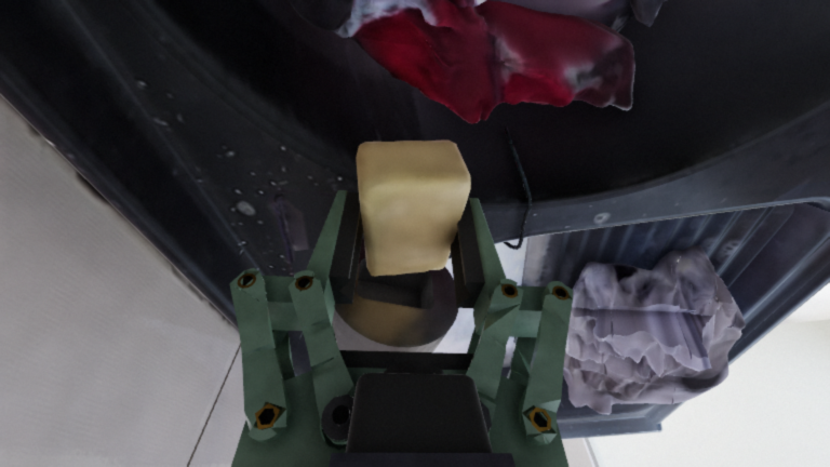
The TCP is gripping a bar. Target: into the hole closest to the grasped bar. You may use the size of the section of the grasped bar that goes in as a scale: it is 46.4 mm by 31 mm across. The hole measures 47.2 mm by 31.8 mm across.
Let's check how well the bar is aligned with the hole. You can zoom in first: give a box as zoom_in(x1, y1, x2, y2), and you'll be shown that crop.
zoom_in(310, 170, 560, 420)
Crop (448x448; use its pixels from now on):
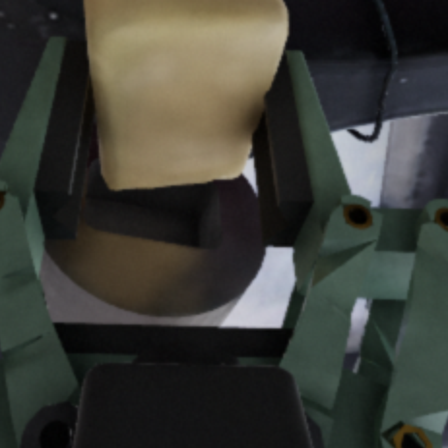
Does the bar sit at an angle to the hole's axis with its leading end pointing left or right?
Right
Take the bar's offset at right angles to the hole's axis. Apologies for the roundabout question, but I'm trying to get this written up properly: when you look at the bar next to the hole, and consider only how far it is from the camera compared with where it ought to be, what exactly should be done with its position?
Move it closer to the camera
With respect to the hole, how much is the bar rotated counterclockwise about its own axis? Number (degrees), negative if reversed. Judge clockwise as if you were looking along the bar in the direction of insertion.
11
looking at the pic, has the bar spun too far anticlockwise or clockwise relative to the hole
anticlockwise
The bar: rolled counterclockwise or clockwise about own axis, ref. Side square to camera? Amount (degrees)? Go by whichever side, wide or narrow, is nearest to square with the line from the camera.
Counterclockwise, 14 degrees
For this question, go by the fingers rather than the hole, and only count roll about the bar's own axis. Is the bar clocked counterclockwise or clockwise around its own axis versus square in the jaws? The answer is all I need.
Counterclockwise
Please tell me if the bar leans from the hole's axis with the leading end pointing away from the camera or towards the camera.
Away
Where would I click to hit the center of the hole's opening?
[155, 201]
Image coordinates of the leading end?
[169, 152]
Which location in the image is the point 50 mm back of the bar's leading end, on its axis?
[180, 47]
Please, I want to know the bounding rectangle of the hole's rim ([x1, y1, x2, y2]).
[80, 155, 223, 252]
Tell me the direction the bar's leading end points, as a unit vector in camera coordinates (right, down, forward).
[-0.09, 0.61, 0.79]
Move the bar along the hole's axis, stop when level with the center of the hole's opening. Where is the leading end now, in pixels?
[157, 181]
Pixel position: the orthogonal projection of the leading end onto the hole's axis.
[168, 172]
